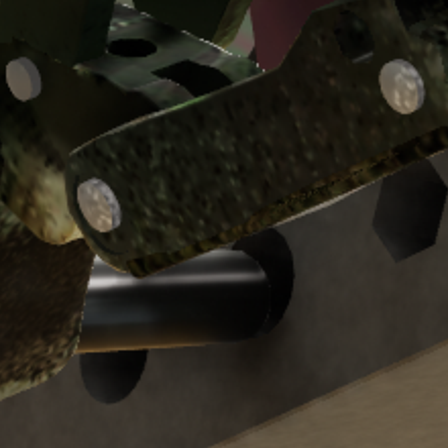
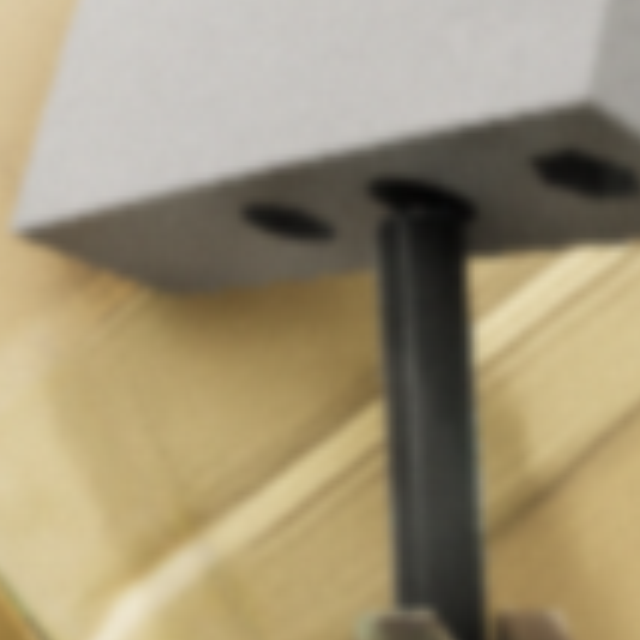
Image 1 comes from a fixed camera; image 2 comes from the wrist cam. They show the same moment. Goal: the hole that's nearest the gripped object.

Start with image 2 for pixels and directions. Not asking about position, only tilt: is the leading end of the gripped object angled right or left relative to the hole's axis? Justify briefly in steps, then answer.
Leading end at (418, 215)
30 mm back along its center line: (434, 470)
If it were straight, that would be at (358, 461)
The difference has a component of 76.5 px right
At about 8.87 px/mm, that's 76.5 / 8.87 = 8.6 mm
Its rear end leans asin(8.6 / 30) = 17° that way, so its leading end points left
Final answer: left
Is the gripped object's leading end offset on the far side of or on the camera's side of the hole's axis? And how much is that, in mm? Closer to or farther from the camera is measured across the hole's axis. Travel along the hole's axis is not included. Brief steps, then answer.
Image 2: leading end at (418, 215), hole at (421, 200)
Image 1: leading end at (241, 295), hole at (256, 281)
Let g be the gap along the axis, d the offset away from image 2's camera, and s the offset to the right in image 2
s ≈ 0.1 mm
In image 2 it looks 1.8 mm out along the axis: 0.94 g + 0.33 d = 1.8
In image 1 it looks 2.0 mm across the axis (down is positive): 0.89 d + 0.45 s = 2.0
Solving: g = 1.1 mm, d = 2.2 mm
Final answer: 2.2 mm to the far side
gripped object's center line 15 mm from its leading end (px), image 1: (162, 299)
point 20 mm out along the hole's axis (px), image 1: (123, 255)
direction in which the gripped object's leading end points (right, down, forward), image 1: [0.55, -0.05, 0.83]
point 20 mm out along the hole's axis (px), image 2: (381, 363)
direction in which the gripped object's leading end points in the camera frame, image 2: [-0.04, -1.00, 0.00]
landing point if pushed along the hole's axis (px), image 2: (420, 206)
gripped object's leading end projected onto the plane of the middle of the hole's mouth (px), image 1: (248, 297)
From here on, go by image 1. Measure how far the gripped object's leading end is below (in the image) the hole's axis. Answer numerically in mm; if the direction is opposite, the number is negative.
+2.0
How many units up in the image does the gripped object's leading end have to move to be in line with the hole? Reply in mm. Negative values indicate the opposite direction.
+2.0
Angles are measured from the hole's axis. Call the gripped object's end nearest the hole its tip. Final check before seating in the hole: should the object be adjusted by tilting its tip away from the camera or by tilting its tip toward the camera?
It should be adjusted by tilting its tip 15° toward the camera.
